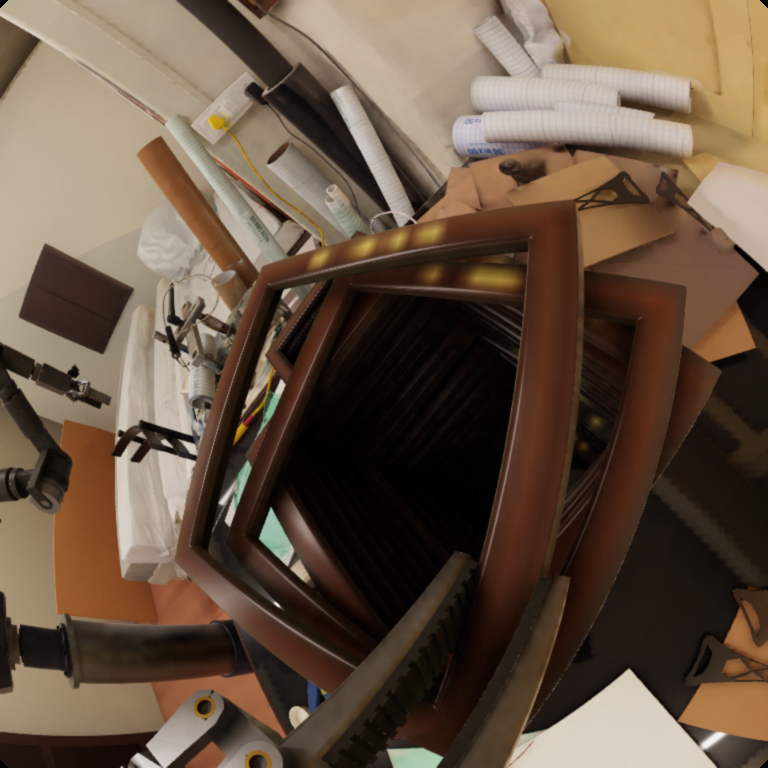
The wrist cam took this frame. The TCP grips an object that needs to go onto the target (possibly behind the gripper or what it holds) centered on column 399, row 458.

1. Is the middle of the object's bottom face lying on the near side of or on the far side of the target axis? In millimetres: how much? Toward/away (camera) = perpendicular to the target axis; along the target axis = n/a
far side, 22.8 mm
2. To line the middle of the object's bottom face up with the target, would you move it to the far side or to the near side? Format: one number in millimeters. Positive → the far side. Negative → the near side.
-22.8
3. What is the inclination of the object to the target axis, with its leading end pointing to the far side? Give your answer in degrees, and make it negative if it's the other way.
+0.9
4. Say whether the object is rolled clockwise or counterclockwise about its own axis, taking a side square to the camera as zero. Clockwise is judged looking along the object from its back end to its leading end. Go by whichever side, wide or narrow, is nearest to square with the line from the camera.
counterclockwise
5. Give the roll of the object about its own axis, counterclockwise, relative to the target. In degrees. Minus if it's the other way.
+10.8
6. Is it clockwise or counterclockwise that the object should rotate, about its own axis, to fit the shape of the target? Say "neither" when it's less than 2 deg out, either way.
clockwise
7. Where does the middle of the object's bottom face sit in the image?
[340, 439]
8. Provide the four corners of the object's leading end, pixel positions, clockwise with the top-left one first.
[279, 277], [582, 224], [485, 745], [195, 563]
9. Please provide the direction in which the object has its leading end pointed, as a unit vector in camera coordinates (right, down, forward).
[0.55, 0.33, 0.76]
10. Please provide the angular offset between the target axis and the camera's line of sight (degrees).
34.1 deg
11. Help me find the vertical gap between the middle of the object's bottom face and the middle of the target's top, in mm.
10.9 mm
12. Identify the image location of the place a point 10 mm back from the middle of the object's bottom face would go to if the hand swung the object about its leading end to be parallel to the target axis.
[323, 433]
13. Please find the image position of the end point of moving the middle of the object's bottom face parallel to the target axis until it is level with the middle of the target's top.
[357, 444]
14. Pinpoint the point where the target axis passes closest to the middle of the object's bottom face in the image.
[383, 453]
